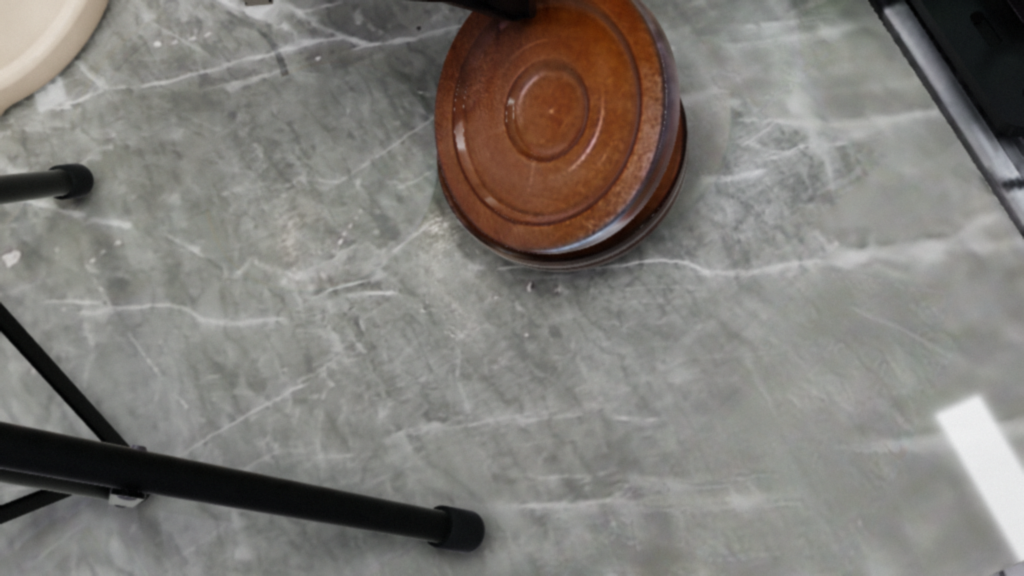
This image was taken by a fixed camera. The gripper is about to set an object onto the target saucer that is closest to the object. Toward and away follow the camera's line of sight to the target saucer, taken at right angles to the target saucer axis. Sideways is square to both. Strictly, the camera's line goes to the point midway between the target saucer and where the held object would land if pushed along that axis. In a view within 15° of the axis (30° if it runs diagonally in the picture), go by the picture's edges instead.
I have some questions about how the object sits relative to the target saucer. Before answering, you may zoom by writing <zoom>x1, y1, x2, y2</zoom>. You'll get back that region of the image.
<zoom>310, 0, 780, 470</zoom>
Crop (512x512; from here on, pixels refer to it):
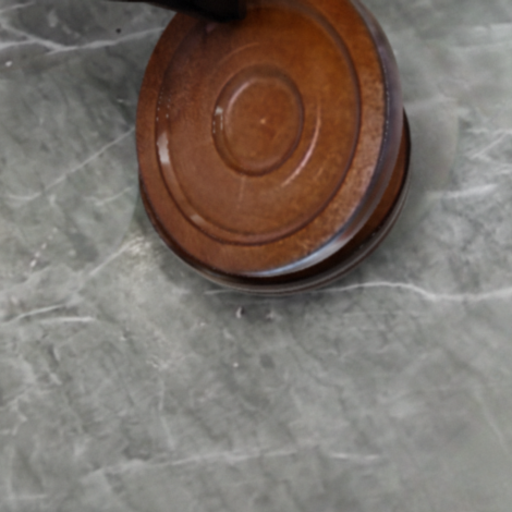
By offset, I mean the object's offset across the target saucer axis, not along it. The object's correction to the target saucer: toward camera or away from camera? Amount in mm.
Away from camera, 10.0 mm.
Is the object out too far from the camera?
No
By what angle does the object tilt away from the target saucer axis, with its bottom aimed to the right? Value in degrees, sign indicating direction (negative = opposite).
28
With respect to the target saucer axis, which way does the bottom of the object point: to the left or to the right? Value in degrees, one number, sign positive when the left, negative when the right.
-28
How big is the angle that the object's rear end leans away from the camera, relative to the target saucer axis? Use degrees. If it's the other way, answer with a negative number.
-6
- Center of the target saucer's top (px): [270, 153]
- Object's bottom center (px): [269, 124]
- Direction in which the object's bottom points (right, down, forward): [0.60, -0.03, 0.80]
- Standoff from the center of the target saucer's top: 41.2 mm
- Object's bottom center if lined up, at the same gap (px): [249, 107]
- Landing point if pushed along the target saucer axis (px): [289, 169]
